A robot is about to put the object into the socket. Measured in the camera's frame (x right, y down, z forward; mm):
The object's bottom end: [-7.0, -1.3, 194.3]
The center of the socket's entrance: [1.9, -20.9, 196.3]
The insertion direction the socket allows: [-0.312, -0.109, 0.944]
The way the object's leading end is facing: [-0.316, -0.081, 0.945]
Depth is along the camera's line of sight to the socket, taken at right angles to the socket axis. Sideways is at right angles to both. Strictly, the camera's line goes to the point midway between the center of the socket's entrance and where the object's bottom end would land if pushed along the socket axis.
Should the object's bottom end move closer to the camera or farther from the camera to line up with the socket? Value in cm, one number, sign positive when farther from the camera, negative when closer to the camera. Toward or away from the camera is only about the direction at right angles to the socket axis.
0.59
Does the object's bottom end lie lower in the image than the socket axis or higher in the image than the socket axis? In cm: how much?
2.07 cm lower
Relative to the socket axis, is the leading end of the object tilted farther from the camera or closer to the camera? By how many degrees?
0°
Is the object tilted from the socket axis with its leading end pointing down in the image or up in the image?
Down
